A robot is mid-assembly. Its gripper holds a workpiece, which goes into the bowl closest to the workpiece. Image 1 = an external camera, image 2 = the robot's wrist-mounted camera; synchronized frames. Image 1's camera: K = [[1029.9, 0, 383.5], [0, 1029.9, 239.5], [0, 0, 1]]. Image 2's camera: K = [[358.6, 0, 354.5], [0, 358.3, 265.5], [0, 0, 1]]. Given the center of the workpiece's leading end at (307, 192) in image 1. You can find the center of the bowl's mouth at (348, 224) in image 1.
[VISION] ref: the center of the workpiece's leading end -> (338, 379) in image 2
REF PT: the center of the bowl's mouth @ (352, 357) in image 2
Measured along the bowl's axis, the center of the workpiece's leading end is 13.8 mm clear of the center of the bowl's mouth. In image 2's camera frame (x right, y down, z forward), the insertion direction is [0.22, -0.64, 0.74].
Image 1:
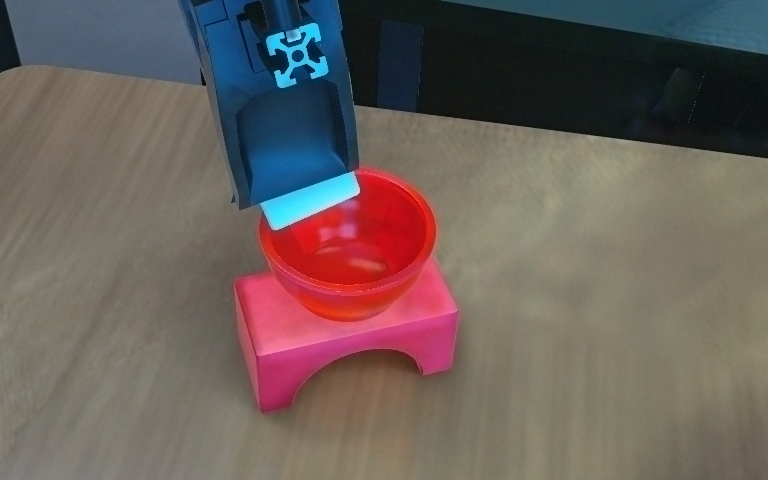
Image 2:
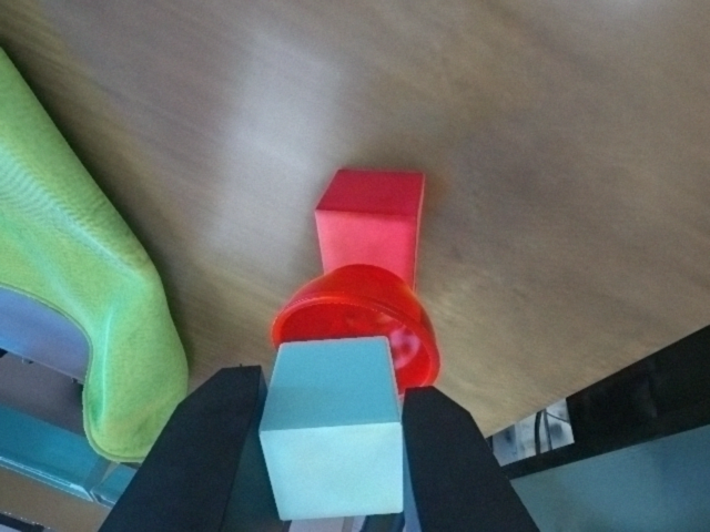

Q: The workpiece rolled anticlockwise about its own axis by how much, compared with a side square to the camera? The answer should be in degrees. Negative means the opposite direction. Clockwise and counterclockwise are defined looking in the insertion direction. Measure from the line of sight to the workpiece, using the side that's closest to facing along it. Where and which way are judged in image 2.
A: 5
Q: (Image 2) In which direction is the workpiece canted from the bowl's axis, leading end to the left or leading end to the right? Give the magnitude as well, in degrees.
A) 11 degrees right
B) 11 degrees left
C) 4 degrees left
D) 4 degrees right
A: B
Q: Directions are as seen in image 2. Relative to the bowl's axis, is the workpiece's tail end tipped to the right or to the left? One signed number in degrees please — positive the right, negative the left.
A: 11
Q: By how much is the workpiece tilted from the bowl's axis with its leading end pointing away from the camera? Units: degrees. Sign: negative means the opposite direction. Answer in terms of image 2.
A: 19
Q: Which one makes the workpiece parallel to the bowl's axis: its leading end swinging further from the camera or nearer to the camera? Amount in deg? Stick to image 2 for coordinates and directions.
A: Nearer, 19 degrees
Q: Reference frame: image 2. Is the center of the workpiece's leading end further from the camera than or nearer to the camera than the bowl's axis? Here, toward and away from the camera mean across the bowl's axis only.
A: Nearer
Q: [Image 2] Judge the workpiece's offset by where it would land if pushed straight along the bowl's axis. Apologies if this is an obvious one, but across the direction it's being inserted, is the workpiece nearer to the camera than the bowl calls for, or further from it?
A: nearer
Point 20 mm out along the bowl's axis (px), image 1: (349, 168)
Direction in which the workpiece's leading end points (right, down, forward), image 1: [0.29, 0.77, 0.56]
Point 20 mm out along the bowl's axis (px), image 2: (332, 427)
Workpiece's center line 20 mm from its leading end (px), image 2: (336, 459)
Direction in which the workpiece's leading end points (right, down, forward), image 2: [-0.03, -0.42, 0.91]
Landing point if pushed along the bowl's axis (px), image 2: (352, 332)
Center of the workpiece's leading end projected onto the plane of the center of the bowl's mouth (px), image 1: (307, 230)
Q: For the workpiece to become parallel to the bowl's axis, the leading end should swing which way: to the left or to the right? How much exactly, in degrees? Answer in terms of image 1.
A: Left, 19 degrees
